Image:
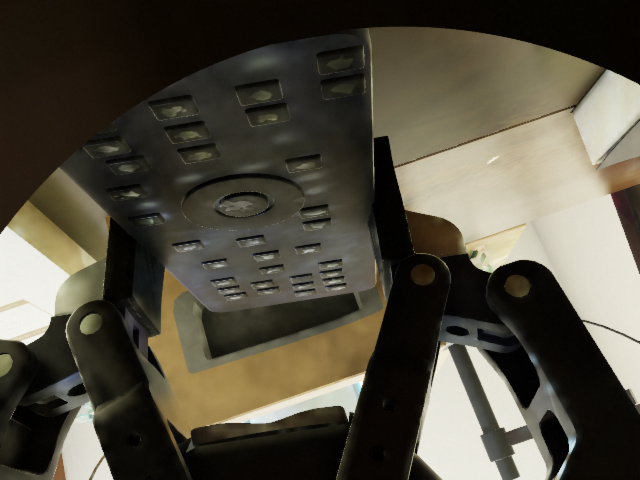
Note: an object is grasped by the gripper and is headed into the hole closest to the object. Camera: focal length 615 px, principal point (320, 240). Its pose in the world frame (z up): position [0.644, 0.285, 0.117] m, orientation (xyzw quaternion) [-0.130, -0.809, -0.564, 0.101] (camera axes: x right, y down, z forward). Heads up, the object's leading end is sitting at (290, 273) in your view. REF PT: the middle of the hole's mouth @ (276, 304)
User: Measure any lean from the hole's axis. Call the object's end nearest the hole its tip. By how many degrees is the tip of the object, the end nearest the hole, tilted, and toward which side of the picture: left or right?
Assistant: 3° to the right
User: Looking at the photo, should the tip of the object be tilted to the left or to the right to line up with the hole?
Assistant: To the left.
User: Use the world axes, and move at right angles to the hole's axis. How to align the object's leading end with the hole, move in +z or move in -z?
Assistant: +z
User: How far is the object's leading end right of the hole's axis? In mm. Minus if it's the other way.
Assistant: 8
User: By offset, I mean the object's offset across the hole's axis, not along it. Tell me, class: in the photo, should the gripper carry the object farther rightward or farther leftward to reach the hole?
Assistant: It should carry it farther leftward.
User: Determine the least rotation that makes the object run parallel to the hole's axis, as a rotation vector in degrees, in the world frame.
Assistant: [-1, 0, -3]
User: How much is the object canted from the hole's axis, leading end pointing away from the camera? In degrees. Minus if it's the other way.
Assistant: -1
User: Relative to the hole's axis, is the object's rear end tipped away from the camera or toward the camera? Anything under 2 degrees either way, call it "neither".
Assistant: neither
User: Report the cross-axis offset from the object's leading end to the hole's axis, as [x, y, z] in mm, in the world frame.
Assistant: [8.4, -0.5, 6.4]
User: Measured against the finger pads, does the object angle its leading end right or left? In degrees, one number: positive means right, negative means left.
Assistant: 1
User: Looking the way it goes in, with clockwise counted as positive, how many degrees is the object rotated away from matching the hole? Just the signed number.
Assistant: +11
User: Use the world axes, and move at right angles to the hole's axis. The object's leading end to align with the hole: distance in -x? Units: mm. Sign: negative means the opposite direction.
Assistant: -8
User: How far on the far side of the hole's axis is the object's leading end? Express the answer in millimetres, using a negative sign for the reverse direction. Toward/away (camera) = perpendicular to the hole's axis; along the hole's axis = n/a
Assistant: 6
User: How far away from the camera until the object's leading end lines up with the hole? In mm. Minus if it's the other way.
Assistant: -6
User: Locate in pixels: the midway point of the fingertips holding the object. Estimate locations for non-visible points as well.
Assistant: (256, 165)
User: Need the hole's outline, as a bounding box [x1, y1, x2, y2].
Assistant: [189, 248, 364, 362]
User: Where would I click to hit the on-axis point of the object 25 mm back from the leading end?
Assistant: (280, 249)
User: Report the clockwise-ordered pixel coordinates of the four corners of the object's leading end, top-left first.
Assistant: (213, 256), (361, 232), (371, 291), (218, 314)
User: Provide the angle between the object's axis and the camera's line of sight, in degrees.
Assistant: 19
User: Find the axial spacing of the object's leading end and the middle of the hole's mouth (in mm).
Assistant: 10
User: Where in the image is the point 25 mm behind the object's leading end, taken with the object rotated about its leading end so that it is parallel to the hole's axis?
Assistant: (284, 249)
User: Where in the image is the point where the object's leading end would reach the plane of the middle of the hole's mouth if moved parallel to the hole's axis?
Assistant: (292, 281)
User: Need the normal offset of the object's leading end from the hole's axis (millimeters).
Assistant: 11
